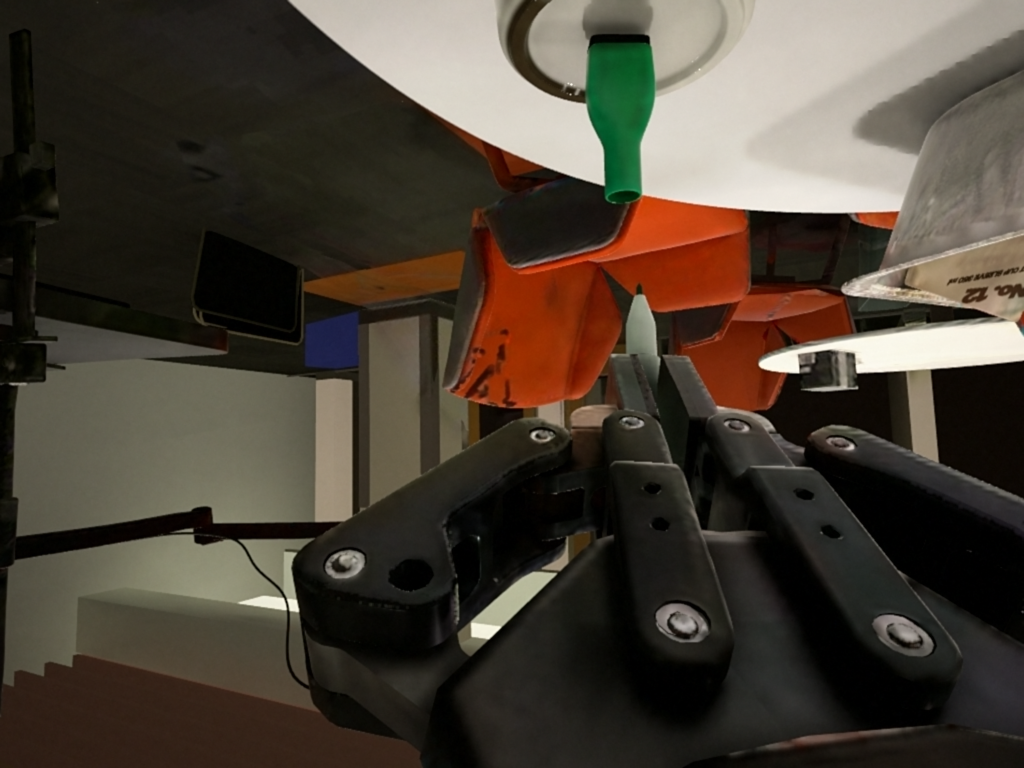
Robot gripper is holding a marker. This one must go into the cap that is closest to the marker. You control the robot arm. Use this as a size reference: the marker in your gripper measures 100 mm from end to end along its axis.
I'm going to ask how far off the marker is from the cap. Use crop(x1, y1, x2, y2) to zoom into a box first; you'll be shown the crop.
crop(580, 160, 800, 380)
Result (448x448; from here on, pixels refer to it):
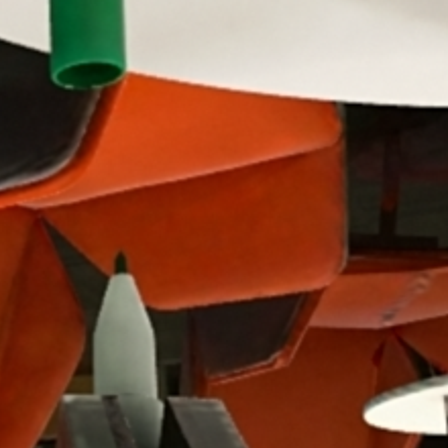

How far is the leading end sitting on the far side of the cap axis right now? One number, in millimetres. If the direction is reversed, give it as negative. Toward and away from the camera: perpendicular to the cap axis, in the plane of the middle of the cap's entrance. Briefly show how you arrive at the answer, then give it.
Leading end at [120, 247], cap at [88, 74]
Gap along the axis ≈ 24.1 mm
Pushed straight in, it lands at [114, 86]
Its miss has a component of 13.9 px away from the camera
Scale that way ≈ 2.6 px/mm
Offset = 13.9 / 2.6 = 5.3 mm
Answer: 5.3

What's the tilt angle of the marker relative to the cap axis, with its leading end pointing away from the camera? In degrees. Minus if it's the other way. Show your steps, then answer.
If it were straight, the marker would be seen about 76° from end-on
It's seen about 62° from end-on
Its rear end leans 76 - 62 = 14° toward the camera, so its leading end points away from the camera
Answer: 14
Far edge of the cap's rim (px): [89, 87]
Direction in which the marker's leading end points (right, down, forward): [0.03, -0.95, 0.32]
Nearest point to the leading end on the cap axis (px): [94, 239]
